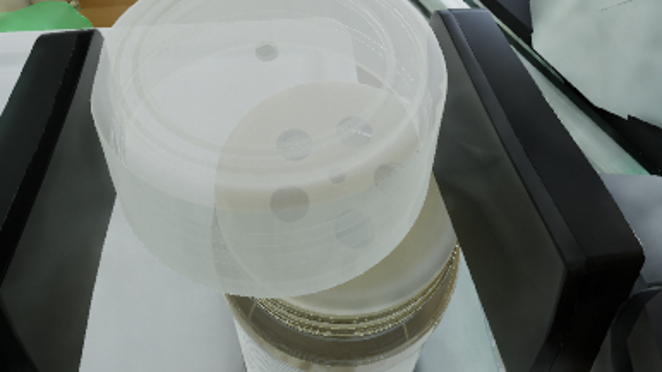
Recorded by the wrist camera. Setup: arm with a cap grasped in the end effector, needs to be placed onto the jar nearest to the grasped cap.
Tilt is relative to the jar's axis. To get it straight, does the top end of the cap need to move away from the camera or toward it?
Toward

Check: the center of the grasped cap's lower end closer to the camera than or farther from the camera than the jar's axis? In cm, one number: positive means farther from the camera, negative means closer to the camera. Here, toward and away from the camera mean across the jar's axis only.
-0.25

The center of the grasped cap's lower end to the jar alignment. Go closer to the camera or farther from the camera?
Farther
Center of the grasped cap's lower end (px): (271, 144)
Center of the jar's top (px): (336, 174)
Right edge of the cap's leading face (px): (427, 145)
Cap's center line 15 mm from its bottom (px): (267, 67)
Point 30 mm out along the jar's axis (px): (344, 48)
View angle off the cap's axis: 39 deg
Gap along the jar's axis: 1.26 cm
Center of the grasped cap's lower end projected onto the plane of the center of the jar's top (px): (275, 188)
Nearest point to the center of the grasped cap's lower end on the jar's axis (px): (339, 129)
